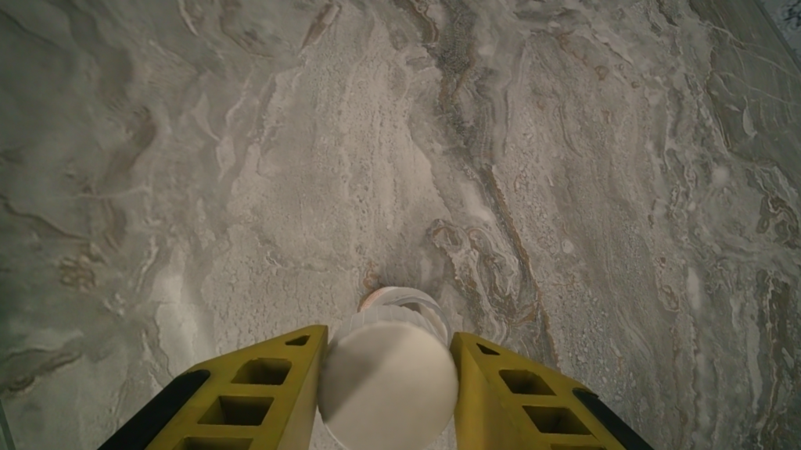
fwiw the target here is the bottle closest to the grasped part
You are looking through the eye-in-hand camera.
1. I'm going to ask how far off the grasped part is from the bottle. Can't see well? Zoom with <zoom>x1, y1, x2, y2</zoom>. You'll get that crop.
<zoom>280, 180, 550, 450</zoom>
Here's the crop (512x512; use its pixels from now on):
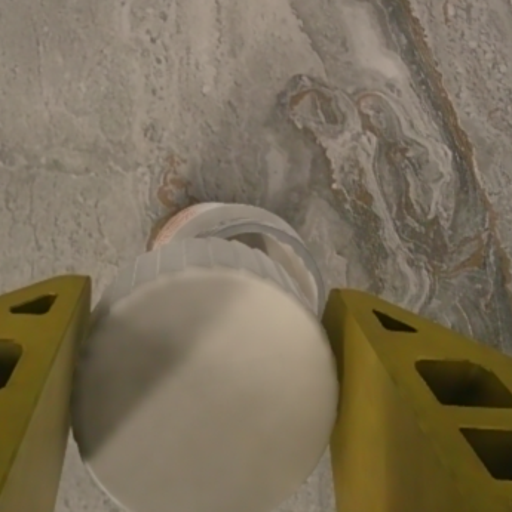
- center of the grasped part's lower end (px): (202, 354)
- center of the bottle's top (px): (252, 302)
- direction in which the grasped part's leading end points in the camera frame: [-0.09, -0.01, 1.00]
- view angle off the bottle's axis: 14°

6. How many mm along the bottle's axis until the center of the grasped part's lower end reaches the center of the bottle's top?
Can't tell exactly from nearly end-on: about 19 to 35 mm. A look from the side would help.
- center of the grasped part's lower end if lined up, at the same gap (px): (282, 330)
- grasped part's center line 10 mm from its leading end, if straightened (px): (209, 370)
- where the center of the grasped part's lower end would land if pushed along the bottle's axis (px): (188, 319)

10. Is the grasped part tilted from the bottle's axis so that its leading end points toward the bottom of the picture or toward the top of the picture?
up

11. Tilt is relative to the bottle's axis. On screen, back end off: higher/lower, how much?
Lower, 11°

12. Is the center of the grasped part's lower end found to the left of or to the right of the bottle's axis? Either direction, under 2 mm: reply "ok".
left

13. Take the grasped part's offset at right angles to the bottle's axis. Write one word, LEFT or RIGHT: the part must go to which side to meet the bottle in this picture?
RIGHT

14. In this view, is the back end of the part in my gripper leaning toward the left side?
Yes

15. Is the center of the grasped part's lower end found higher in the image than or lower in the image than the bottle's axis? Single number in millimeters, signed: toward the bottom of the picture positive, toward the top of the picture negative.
+3.4

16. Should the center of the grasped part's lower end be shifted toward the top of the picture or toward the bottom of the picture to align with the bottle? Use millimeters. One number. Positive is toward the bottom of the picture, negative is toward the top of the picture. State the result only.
-3.4
